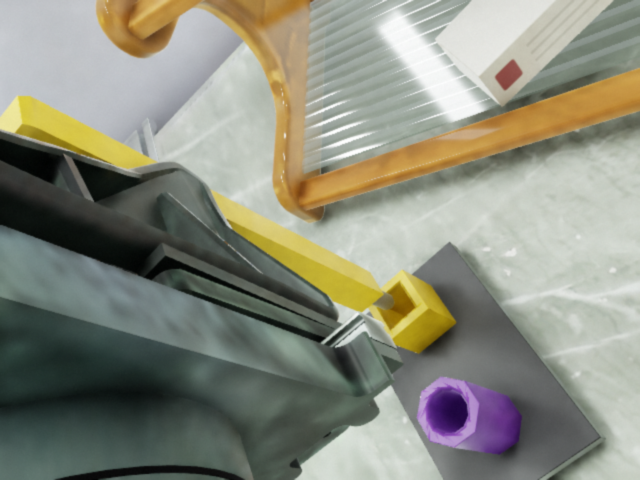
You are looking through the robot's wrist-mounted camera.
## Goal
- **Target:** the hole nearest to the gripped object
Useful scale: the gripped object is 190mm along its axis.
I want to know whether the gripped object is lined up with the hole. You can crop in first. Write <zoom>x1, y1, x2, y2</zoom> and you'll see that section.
<zoom>320, 240, 420, 340</zoom>
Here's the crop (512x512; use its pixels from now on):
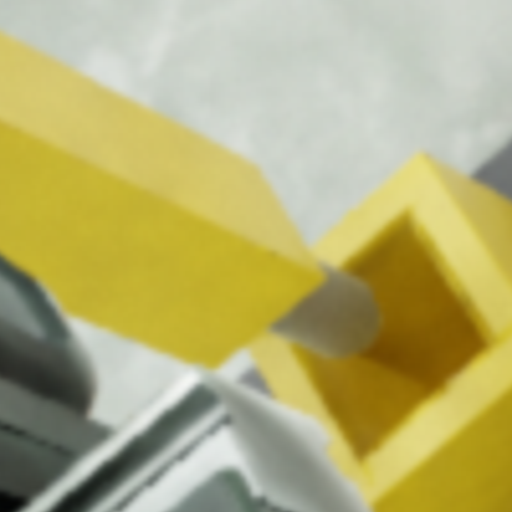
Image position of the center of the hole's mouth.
x=384, y=333
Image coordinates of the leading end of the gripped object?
x=356, y=324
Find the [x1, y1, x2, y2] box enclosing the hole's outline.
[281, 212, 494, 457]
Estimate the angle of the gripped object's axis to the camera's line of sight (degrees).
32
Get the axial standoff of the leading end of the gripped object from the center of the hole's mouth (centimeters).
0.12
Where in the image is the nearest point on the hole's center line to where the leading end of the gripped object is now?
x=378, y=330
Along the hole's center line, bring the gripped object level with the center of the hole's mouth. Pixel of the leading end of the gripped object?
x=362, y=327
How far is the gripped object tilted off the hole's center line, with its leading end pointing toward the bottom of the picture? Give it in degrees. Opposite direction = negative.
0
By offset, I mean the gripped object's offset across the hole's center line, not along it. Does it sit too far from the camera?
Yes.
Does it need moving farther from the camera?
No.
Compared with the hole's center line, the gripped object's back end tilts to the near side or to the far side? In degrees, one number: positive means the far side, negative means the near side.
-2
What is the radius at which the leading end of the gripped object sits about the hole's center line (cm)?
0.26
